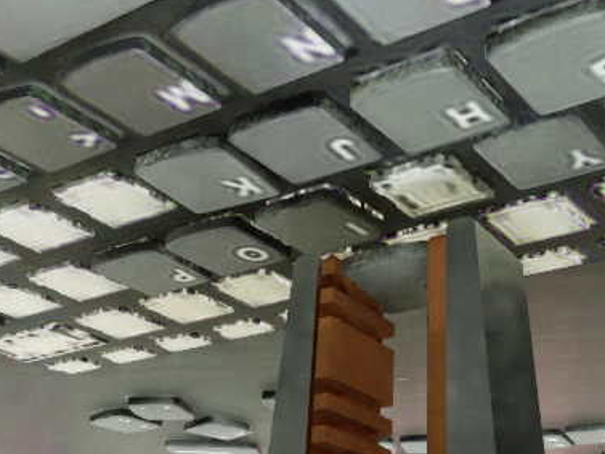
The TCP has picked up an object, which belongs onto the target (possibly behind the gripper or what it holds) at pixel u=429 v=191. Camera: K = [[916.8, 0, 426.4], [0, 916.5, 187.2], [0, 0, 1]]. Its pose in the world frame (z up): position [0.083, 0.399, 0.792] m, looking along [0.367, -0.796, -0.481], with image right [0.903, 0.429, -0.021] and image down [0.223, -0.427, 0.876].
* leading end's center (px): (410, 271)
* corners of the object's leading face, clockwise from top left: (334, 256), (435, 235), (484, 285), (389, 302)
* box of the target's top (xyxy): [363, 158, 494, 220]
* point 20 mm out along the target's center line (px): (427, 322)
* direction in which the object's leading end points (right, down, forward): [0.04, -0.84, 0.54]
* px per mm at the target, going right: 6.9
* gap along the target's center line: 13 mm
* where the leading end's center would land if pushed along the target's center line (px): (413, 189)
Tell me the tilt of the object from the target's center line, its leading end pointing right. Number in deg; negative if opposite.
1
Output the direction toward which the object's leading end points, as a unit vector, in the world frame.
[0.05, -0.05, -1.00]
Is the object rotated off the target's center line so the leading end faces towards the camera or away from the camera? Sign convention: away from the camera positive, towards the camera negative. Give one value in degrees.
4
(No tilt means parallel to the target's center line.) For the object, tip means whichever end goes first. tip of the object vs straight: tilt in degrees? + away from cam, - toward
+4°
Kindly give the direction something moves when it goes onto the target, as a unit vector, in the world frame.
[0.00, 0.00, -1.00]
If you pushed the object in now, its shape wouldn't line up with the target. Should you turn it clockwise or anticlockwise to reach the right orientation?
Turn it anticlockwise.
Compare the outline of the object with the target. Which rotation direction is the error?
Clockwise
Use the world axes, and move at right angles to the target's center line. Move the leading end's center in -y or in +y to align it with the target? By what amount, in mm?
+y, 1 mm
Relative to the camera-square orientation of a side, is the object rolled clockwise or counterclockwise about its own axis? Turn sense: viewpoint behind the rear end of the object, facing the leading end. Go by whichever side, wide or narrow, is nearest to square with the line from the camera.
counterclockwise
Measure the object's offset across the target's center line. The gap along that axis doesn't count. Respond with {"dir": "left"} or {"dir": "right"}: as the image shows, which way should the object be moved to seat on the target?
{"dir": "right"}
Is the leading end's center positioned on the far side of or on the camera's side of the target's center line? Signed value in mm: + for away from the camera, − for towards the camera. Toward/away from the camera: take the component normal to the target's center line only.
0
